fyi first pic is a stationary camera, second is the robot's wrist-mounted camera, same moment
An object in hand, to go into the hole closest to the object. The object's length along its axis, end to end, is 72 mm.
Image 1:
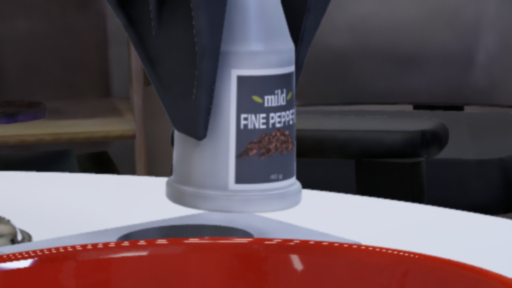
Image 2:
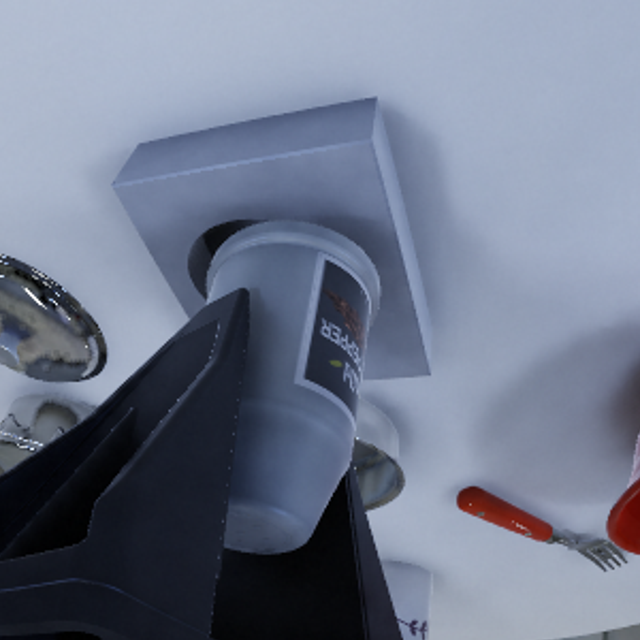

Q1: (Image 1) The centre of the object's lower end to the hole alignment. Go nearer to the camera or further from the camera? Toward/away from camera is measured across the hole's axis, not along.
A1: Further
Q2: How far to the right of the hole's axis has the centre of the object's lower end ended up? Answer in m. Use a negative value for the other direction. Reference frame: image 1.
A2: 0.0169
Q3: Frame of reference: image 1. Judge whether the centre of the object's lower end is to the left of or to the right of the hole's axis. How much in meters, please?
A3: 0.0169 m right
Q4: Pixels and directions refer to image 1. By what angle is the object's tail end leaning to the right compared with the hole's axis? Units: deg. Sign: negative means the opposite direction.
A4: 4
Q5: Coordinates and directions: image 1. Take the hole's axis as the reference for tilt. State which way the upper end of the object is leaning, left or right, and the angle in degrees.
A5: Right, 4 degrees
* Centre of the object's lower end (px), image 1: (233,199)
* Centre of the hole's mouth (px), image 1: (184,239)
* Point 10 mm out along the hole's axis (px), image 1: (183,210)
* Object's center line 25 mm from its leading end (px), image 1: (235,126)
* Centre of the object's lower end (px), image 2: (294,285)
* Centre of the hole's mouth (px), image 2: (262,277)
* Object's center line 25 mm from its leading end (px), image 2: (278,354)
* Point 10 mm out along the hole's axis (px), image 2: (255,301)
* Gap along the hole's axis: 0.0147 m
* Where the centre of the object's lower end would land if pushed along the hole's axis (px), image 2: (302,249)
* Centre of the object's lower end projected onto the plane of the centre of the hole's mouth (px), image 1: (234,242)
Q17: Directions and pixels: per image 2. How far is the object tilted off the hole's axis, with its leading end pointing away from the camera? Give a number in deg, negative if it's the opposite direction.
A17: 4
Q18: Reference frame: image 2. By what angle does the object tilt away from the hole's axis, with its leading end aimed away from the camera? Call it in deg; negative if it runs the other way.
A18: 4
